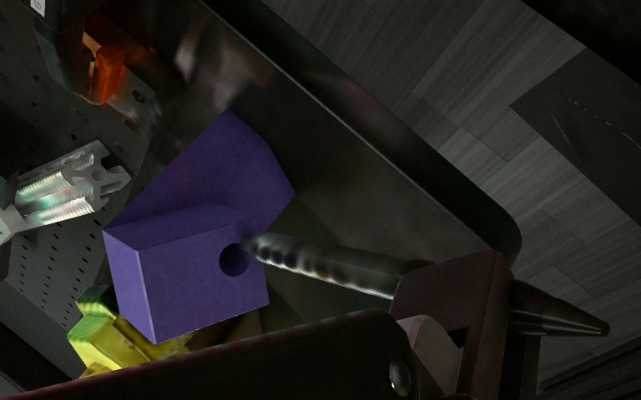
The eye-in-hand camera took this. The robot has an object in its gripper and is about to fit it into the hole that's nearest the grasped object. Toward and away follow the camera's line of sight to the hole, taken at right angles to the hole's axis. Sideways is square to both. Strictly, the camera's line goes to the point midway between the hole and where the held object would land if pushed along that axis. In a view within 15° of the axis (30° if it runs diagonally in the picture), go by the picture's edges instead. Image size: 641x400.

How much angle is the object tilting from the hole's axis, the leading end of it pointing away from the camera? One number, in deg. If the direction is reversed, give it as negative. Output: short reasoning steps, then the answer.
Leading end at (248, 243)
50 mm back along its center line: (318, 260)
If it were straight, that would be at (330, 277)
The difference has a component of 16.9 px closer to the camera
At about 2.96 px/mm, that's 16.9 / 2.96 = 5.7 mm
Its back end leans asin(5.7 / 50) = 7° that way, so its leading end points farther from the camera
=> 7

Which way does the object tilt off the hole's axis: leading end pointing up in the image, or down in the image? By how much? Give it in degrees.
3° down

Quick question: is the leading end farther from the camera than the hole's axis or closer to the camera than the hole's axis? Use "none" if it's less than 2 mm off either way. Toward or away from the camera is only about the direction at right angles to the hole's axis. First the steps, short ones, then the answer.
Leading end at (248, 243), hole at (234, 259)
Gap along the axis ≈ 1.6 mm
Pushed straight in, it lands at (246, 242)
Its miss has a component of 3.4 px farther from the camera
Scale that way ≈ 2.6 px/mm
Offset = 3.4 / 2.6 = 1.3 mm
=> none

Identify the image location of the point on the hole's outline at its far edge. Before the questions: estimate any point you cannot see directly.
(248, 265)

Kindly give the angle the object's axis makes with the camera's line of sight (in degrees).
23

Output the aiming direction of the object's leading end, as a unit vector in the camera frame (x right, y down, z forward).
[-0.47, -0.04, 0.88]

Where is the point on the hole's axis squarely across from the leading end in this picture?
(236, 260)
